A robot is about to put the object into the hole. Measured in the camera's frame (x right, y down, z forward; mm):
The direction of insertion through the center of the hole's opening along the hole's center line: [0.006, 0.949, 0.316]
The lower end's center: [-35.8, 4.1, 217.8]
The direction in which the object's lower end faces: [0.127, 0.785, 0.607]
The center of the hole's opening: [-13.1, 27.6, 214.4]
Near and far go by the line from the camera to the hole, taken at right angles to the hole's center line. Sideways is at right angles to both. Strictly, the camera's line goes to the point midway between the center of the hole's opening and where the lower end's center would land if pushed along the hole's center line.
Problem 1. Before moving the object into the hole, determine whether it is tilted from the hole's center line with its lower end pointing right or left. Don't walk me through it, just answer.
Right

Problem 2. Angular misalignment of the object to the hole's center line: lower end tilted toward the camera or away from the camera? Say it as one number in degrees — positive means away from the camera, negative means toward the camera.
18

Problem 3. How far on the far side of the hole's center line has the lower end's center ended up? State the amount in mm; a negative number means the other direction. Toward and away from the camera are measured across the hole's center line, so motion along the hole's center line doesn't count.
13.4

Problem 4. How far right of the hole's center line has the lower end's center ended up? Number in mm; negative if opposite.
-21.1
